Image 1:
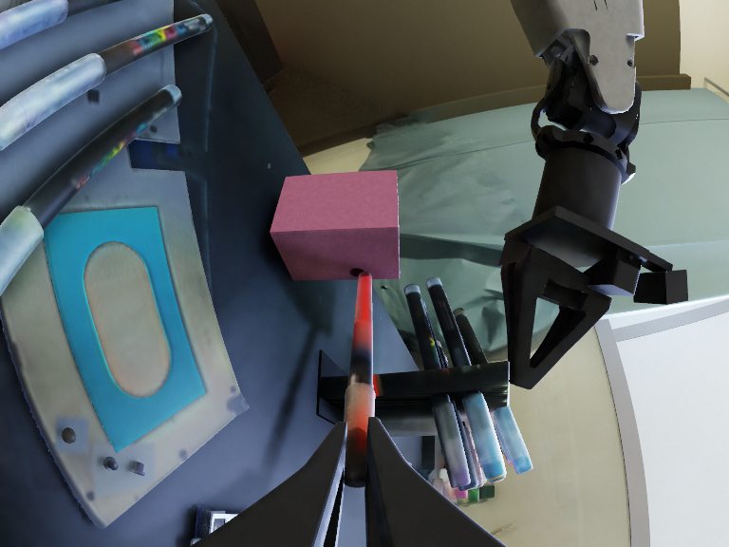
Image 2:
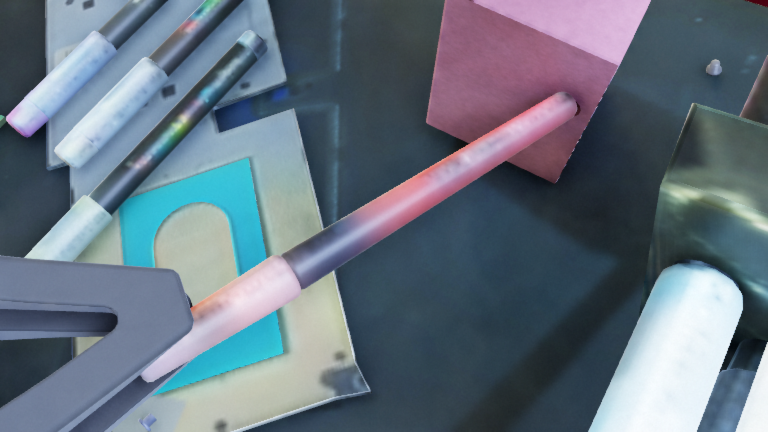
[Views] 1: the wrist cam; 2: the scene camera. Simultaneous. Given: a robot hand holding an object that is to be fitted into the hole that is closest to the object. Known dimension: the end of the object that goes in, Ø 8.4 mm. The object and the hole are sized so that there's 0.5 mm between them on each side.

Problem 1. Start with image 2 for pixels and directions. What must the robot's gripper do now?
Swing the object's tail end 27° right and 3° farther from the camera, pivoting on its leading end. Move the object 0.001 m left and 0.005 m farther from the camera. Then guide it straight in.
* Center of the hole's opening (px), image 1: [357, 272]
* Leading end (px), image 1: [365, 275]
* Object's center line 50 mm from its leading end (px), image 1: [362, 328]
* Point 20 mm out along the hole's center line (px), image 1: [355, 301]
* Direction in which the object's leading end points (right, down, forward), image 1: [0.02, -0.49, 0.87]
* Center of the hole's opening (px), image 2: [564, 105]
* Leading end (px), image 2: [569, 102]
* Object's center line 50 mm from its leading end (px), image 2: [422, 192]
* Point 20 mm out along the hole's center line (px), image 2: [535, 162]
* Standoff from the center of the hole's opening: 0.002 m
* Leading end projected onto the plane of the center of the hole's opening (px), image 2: [572, 97]
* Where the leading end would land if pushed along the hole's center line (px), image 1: [365, 273]
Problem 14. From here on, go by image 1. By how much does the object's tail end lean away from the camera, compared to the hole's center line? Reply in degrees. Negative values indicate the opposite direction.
-27
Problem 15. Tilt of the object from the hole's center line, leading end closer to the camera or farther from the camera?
Farther
